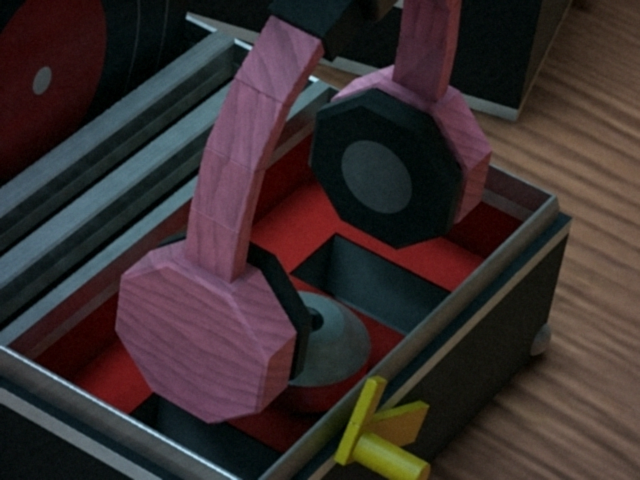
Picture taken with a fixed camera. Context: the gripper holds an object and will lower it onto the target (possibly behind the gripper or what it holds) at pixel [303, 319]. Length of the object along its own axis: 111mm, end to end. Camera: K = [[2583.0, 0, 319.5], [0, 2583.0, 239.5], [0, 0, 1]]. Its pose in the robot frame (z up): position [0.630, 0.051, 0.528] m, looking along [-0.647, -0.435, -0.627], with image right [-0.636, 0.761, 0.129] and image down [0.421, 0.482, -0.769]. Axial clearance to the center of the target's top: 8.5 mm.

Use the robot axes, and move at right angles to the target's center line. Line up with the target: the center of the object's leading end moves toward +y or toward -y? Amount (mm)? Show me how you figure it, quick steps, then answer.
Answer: Move to the right ≈ 2.0 mm, along [-0.56, 0.83, 0.00]
Move away from the viewer ≈ 2.1 mm, along [-0.83, -0.56, 0.00]
y: 2.0 × 0.83 + 2.1 × -0.56 = 0.5 mm
Answer: +y, 0.5 mm
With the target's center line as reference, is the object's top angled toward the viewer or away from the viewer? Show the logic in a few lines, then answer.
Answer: If it were straight, the object would be seen about 50° from end-on
It's seen about 48° from end-on
Its top leans 50 - 48 = 2° toward the viewer, so its lower end points away from the viewer
Answer: Toward
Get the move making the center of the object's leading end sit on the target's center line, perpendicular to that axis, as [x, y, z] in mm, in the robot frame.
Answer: [-2.9, 0.5, 0.0]
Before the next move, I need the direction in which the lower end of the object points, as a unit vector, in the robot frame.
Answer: [-0.03, -0.03, -1.00]
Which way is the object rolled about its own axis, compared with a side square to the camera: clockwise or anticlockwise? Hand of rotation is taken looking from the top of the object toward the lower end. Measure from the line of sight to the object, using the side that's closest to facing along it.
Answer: Clockwise
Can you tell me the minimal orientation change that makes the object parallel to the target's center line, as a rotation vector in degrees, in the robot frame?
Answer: [1, -1, 0]
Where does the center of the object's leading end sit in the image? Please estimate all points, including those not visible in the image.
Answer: (299, 298)
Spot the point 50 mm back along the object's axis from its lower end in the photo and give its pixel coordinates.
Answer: (324, 153)
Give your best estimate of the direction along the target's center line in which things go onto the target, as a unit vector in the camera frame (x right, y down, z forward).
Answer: [-0.13, 0.77, 0.63]
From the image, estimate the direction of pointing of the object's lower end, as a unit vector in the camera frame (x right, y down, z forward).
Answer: [-0.13, 0.75, 0.65]
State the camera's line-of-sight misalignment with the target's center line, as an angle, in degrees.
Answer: 49°
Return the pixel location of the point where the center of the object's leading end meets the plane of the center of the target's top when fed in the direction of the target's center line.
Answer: (295, 323)
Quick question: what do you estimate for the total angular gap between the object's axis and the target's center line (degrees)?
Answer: 2°
